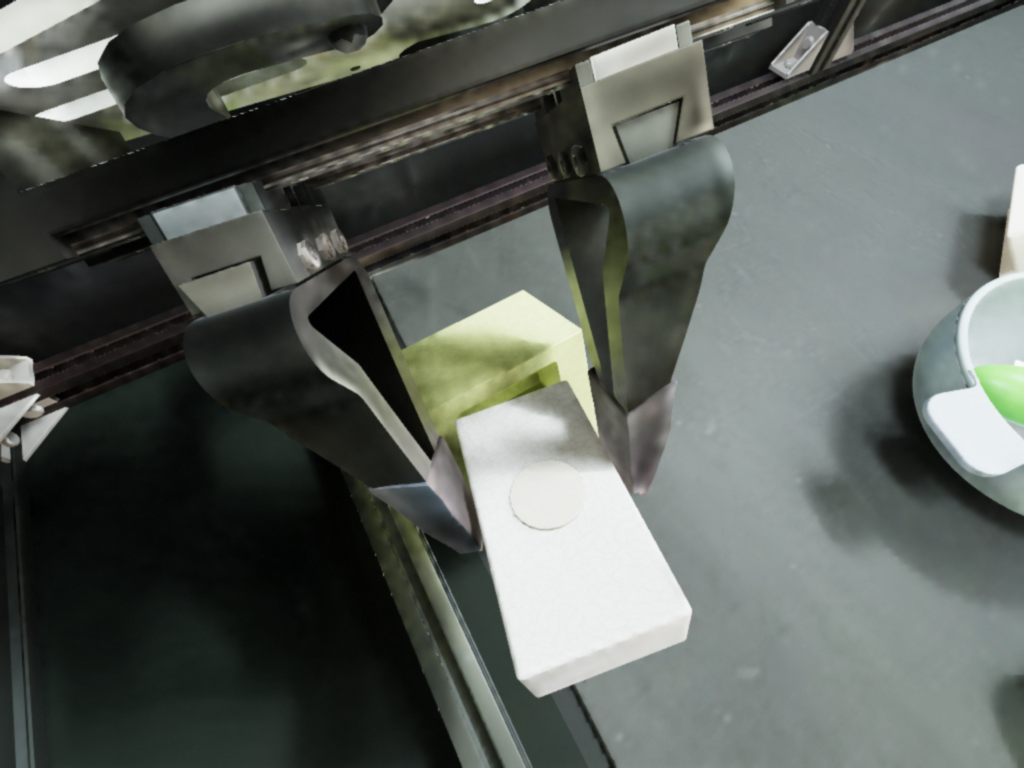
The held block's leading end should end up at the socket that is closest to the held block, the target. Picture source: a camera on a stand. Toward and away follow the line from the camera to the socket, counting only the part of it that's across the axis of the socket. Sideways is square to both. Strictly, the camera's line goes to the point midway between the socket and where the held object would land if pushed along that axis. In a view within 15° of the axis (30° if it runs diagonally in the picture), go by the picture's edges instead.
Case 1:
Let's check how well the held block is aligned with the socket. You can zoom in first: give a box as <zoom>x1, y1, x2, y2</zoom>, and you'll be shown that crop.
<zoom>380, 300, 820, 740</zoom>
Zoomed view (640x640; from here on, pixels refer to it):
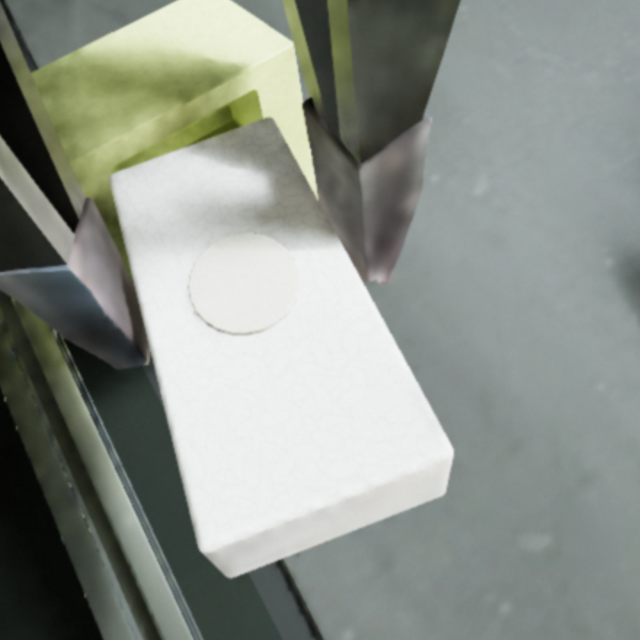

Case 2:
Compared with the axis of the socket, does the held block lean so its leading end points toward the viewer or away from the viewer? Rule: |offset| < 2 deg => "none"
none

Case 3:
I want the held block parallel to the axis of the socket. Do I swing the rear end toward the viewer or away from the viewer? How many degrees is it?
Toward, 1 deg

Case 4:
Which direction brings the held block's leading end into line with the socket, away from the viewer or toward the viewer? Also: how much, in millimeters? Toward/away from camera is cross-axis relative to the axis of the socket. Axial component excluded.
Away, 3 mm

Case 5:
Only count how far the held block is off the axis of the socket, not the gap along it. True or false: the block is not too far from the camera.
True

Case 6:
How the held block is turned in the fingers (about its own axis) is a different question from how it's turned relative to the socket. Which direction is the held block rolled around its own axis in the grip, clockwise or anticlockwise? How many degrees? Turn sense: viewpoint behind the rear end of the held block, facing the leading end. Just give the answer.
Clockwise, 2 deg

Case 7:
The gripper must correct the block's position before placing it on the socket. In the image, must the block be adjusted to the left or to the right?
To the right

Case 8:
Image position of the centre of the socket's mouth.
[196, 161]

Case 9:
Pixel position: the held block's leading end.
[199, 173]

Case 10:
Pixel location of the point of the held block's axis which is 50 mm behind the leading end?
[283, 391]

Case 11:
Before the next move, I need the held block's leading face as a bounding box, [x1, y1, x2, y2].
[106, 112, 283, 228]

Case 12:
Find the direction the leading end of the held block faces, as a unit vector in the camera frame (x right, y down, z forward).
[-0.26, -0.65, 0.71]

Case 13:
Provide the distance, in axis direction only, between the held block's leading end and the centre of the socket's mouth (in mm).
6 mm

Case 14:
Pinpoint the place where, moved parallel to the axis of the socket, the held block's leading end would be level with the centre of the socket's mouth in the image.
[186, 158]
